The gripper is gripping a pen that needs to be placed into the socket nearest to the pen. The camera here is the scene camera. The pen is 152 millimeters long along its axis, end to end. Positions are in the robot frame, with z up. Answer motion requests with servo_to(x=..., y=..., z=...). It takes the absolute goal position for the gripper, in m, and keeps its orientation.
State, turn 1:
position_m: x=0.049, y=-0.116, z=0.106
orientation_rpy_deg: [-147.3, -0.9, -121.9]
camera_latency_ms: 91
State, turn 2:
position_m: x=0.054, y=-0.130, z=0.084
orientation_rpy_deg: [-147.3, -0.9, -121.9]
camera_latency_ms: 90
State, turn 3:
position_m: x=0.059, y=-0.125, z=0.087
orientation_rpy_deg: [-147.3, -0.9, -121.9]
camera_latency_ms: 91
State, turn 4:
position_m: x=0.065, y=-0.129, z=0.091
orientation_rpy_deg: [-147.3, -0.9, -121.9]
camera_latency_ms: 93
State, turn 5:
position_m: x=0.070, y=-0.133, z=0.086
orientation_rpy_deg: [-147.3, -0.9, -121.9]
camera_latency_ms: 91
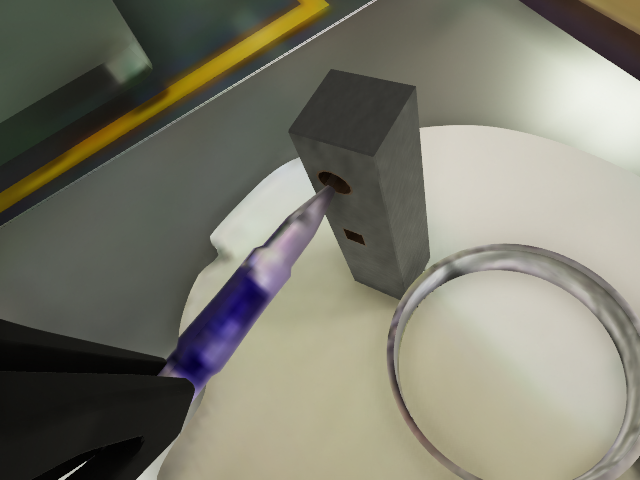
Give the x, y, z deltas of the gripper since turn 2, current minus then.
x=0.016, y=-0.003, z=0.002
